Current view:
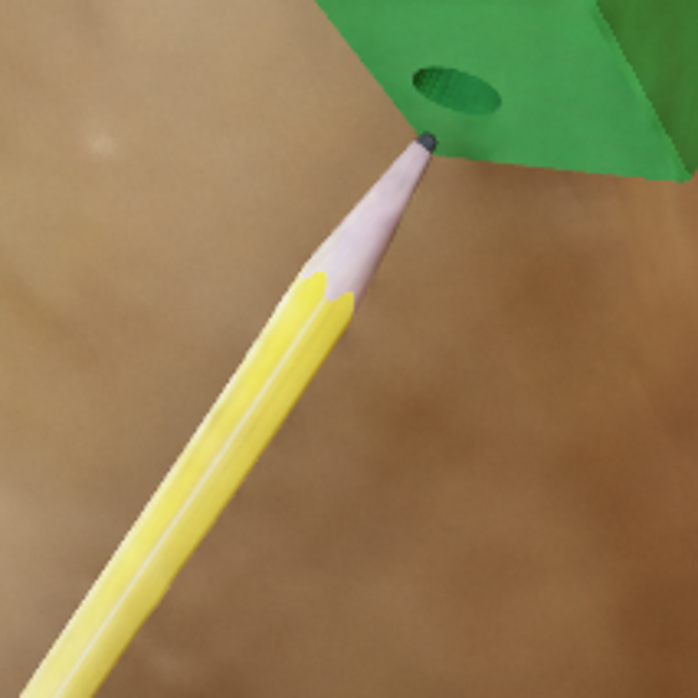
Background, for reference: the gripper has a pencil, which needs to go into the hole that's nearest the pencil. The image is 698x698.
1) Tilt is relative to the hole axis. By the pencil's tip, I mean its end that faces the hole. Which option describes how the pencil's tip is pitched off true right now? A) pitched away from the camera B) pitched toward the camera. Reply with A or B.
B
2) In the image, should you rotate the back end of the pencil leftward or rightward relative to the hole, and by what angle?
Rightward, 9.1°
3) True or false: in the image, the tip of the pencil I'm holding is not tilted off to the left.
True
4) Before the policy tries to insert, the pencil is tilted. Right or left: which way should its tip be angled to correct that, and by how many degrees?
Left, 9.1 degrees
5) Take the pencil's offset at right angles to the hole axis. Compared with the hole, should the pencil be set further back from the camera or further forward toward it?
Further forward
